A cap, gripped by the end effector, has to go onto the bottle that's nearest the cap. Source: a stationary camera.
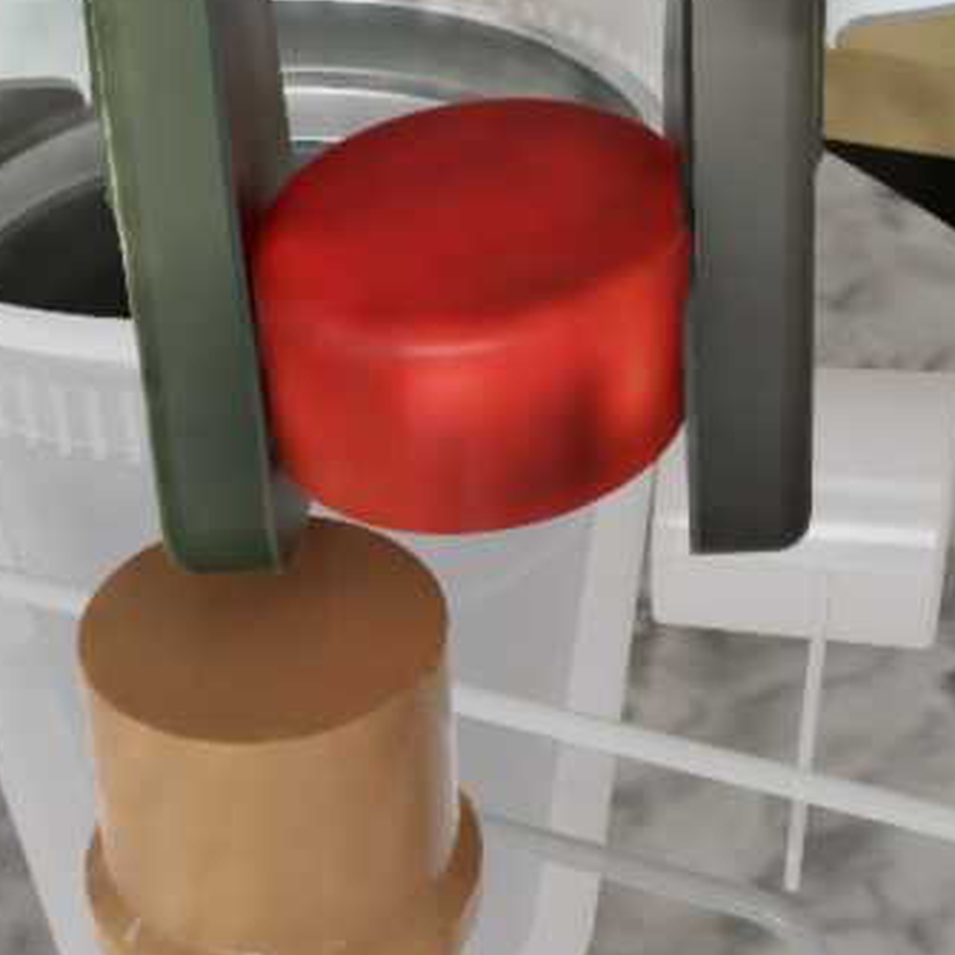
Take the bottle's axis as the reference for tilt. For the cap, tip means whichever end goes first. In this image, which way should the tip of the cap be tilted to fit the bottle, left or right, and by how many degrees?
Left, 4 degrees
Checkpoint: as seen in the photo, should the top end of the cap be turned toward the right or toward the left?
right
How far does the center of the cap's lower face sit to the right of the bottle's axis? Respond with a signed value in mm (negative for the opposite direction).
13.7
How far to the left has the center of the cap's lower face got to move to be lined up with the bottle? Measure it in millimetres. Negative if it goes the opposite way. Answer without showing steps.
13.7
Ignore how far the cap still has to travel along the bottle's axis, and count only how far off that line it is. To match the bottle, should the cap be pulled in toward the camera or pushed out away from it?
Pulled in
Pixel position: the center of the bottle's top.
(260, 621)
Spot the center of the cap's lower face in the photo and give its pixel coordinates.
(481, 402)
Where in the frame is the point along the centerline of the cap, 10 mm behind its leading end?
(465, 242)
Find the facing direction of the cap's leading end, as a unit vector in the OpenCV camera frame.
[0.12, 0.66, 0.74]
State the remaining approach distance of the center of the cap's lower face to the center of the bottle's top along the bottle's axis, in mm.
11.7 mm
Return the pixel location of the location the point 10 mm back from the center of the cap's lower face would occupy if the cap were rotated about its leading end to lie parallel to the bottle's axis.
(478, 240)
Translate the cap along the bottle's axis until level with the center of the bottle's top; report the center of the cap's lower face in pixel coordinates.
(484, 569)
